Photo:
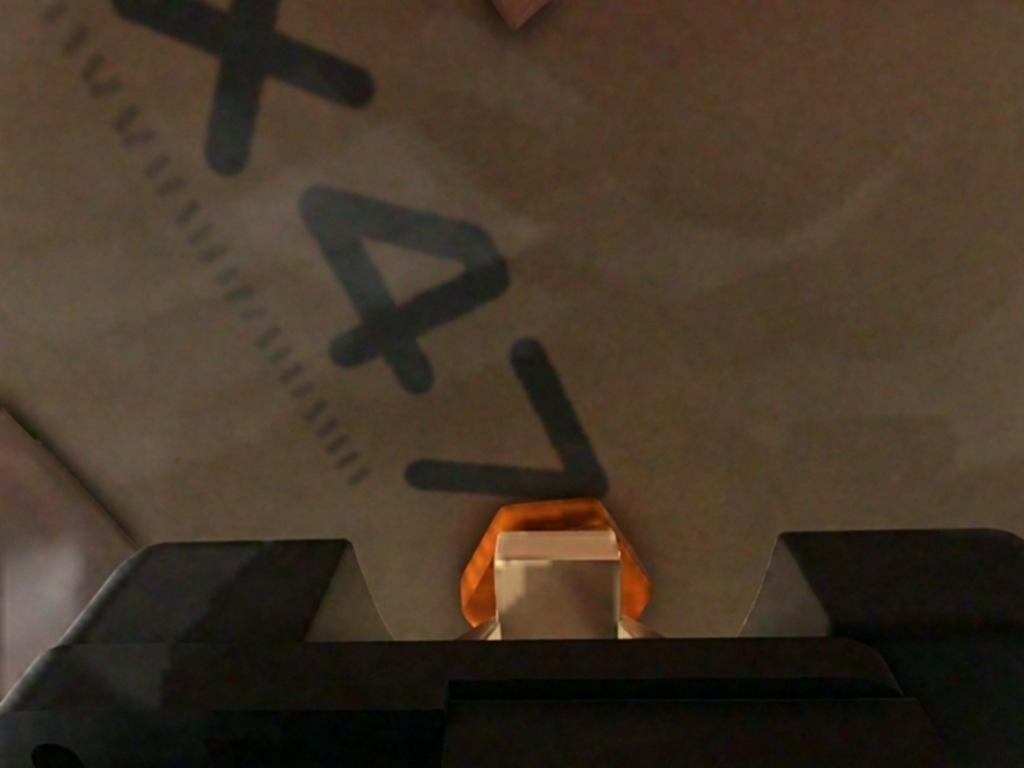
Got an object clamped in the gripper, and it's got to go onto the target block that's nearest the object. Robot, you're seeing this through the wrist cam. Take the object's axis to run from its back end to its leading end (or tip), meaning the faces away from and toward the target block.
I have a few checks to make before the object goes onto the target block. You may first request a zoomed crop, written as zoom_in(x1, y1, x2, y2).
zoom_in(280, 418, 630, 768)
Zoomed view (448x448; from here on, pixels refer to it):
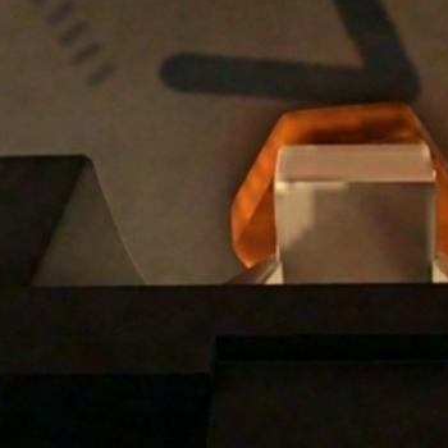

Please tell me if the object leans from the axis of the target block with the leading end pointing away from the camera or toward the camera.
away

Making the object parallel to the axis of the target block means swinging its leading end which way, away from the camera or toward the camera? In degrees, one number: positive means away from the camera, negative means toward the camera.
-8

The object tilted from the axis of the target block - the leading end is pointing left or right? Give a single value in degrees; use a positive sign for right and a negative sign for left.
7

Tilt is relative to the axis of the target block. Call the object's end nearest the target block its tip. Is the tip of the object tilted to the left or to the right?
The tip is tilted to the right.

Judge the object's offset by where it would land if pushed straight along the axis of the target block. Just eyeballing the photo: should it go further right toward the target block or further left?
It should go further right.

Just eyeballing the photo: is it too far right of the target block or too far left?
It's too far left.
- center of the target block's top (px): (358, 236)
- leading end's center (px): (356, 274)
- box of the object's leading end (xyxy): [279, 141, 428, 395]
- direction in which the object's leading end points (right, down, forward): [0.05, -0.23, 0.97]
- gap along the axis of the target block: 11 mm
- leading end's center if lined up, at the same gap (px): (367, 273)
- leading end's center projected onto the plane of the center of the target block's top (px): (347, 237)
